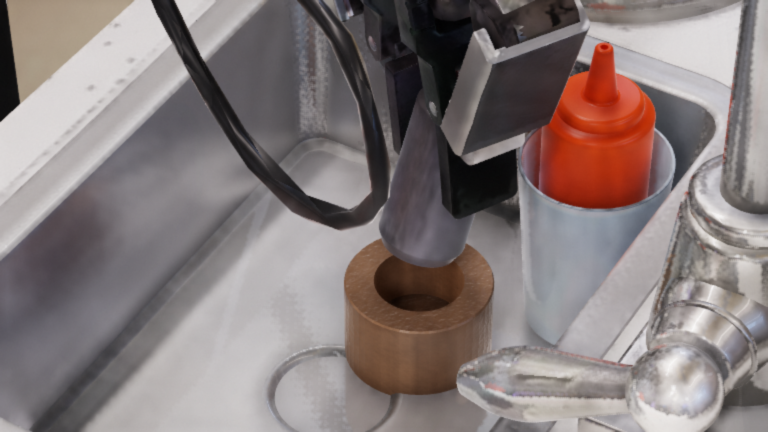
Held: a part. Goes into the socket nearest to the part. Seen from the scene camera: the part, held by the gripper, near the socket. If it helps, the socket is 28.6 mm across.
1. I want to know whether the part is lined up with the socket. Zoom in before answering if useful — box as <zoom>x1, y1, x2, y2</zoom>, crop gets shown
<zoom>310, 150, 540, 380</zoom>
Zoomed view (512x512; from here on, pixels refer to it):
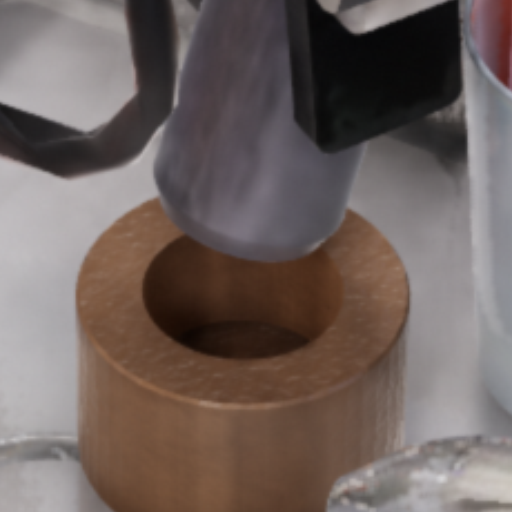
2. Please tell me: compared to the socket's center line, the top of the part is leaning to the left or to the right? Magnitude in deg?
right, 14 degrees
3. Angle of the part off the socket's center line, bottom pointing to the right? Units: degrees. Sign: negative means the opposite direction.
-14
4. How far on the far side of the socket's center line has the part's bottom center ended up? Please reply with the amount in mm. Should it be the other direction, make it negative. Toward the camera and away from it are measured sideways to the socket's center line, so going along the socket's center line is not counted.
4
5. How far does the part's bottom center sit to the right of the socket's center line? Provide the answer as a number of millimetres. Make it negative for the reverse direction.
0
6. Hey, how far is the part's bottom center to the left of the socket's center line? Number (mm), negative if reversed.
0
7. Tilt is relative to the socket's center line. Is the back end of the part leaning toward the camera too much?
No
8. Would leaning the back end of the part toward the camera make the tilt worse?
No
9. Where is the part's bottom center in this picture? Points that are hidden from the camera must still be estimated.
[241, 213]
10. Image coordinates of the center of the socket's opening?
[243, 290]
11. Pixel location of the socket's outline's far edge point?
[244, 222]
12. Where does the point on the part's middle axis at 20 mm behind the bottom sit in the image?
[278, 95]
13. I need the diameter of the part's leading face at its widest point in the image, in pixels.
177 px
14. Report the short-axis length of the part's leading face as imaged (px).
90 px
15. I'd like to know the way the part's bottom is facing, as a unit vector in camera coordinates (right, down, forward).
[-0.25, 0.83, 0.50]
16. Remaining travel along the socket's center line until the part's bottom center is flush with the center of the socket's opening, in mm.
11 mm
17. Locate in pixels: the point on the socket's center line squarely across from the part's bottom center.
[243, 234]
